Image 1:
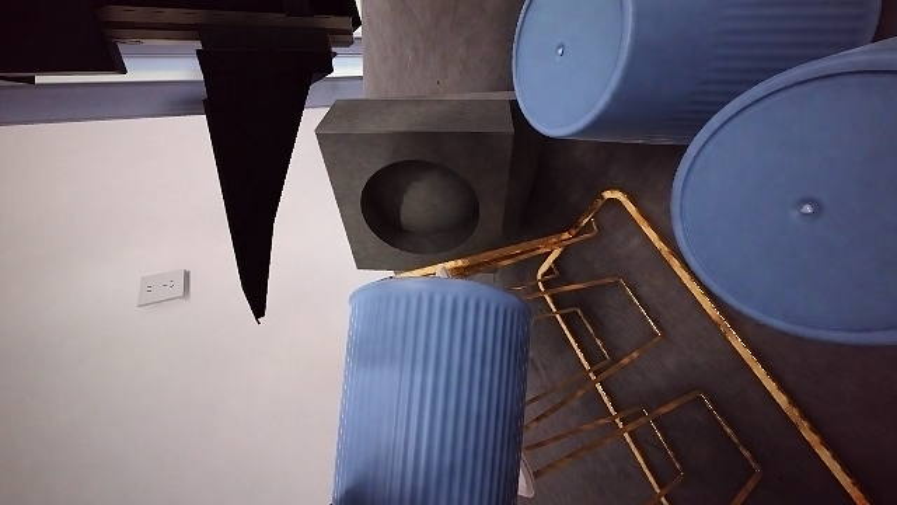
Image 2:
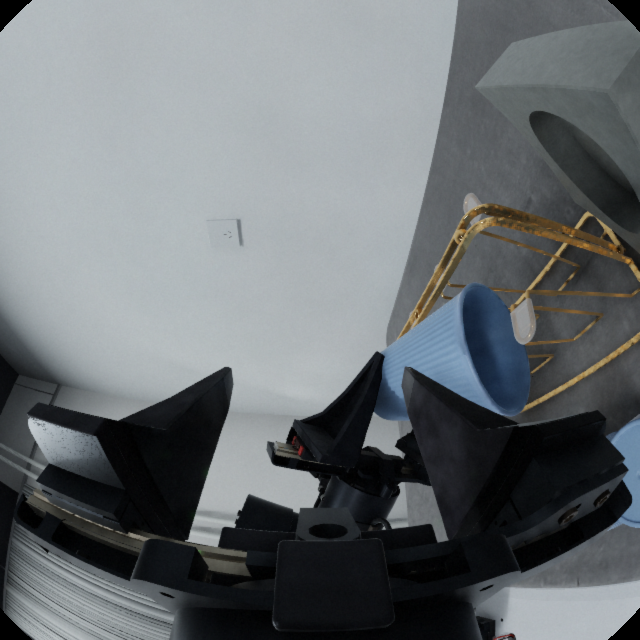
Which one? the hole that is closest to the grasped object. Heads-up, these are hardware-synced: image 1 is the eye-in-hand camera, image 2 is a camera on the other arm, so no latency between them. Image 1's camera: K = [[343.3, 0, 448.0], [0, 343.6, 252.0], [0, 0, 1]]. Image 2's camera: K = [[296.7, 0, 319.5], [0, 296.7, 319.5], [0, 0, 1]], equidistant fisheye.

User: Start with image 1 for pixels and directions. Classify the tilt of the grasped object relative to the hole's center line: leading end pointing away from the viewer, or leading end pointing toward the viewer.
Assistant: Toward

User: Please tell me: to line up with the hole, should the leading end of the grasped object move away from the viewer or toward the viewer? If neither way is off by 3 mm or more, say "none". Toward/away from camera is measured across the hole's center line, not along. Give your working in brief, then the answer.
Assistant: Image 1: leading end at (441, 313), hole at (420, 213)
Image 2: leading end at (501, 345), hole at (587, 171)
Let g be the gap along the axis, d the offset away from image 1's camera, and s the offset to the right in image 1
s ≈ 19.5 mm
In image 1 it looks 43.9 mm out along the axis: 0.64 g + 0.77 d - 0.05 s = 43.9
In image 2 it looks 101.8 mm out along the axis: 0.95 g + 0.21 d + 0.22 s = 101.8
Solving: g = 110.0 mm, d = -33.1 mm
Final answer: Away
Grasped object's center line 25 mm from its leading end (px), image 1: (436, 369)
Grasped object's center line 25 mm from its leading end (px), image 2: (469, 358)
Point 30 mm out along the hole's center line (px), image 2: (556, 206)
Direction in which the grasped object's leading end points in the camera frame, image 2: [0.47, -0.38, -0.80]
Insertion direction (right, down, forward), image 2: [0.50, -0.60, -0.62]
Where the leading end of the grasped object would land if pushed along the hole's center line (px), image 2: (634, 222)
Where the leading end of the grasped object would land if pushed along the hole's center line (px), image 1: (452, 180)

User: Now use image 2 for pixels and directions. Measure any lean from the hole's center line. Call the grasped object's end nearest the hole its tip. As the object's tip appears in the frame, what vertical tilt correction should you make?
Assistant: Tip tilted up

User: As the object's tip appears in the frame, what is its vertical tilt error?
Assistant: Tip tilted down
